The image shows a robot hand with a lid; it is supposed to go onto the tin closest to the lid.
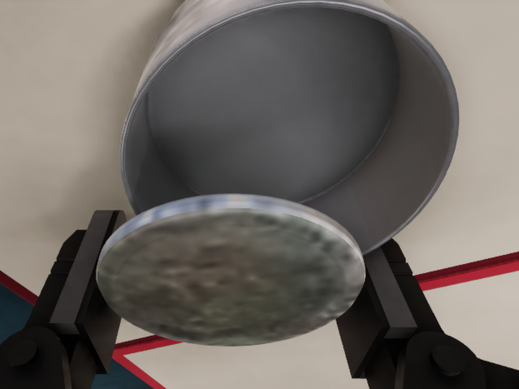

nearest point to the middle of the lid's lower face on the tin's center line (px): (281, 194)
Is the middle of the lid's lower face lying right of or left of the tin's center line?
left
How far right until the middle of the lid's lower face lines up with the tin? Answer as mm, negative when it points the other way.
11.9
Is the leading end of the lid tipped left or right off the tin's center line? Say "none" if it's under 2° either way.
none
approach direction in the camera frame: [0.02, -0.73, 0.68]
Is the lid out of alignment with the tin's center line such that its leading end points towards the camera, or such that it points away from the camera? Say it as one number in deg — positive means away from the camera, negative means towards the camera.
-5
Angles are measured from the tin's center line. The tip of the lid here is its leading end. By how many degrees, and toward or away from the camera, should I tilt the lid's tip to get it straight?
5 degrees, away from the camera.
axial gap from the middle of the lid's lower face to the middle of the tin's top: 2.7 mm
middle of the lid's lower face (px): (228, 284)
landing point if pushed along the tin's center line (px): (228, 275)
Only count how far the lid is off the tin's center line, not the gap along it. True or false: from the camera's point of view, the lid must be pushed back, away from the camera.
False
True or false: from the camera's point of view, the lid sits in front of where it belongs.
False
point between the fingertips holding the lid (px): (227, 239)
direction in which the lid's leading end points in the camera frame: [0.02, -0.78, 0.62]
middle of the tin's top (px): (280, 184)
